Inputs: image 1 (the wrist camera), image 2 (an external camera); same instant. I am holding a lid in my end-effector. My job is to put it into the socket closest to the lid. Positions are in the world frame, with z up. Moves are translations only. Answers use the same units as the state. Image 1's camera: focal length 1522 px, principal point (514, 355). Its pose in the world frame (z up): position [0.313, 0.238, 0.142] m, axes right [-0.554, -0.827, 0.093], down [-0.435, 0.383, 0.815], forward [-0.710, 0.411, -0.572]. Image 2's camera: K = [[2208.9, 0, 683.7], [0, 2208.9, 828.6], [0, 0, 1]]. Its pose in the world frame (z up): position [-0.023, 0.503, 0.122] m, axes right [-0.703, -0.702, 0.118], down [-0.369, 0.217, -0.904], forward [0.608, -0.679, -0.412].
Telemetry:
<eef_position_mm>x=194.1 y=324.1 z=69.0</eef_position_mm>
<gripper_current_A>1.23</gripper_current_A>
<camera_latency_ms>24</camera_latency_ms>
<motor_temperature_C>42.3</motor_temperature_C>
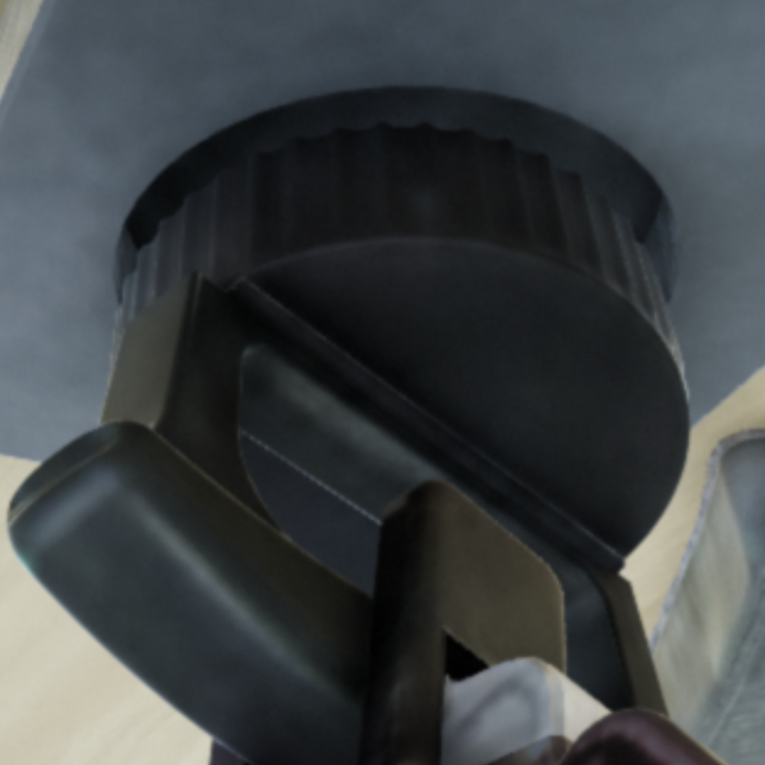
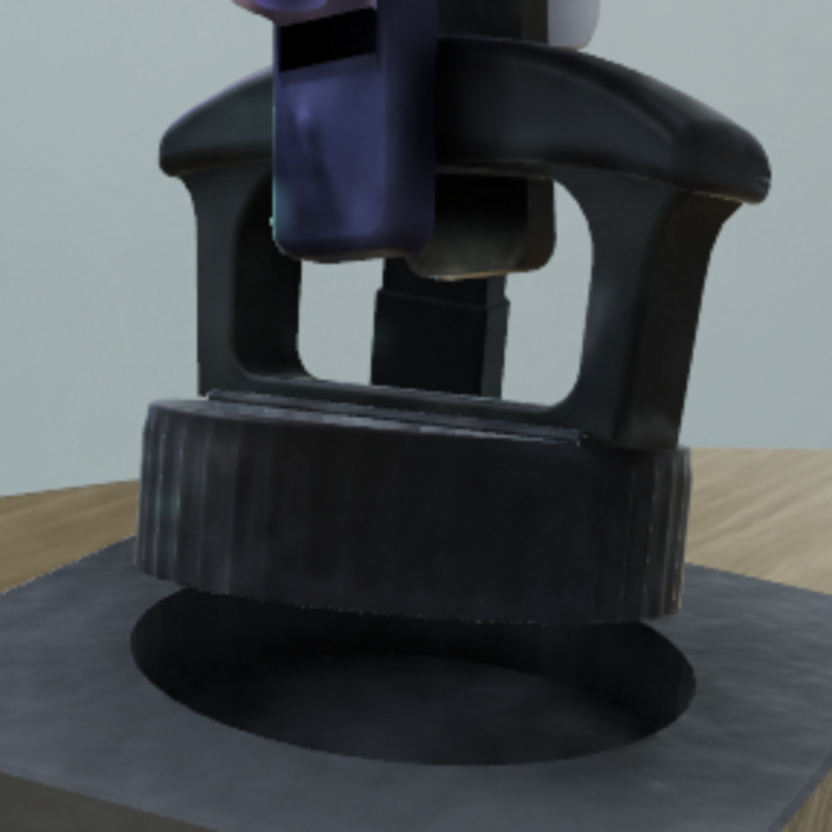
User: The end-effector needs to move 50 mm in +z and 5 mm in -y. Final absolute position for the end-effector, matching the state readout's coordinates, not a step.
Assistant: x=194.1 y=319.1 z=119.0

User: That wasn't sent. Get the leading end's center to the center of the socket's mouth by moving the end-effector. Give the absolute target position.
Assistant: x=193.9 y=322.4 z=59.9
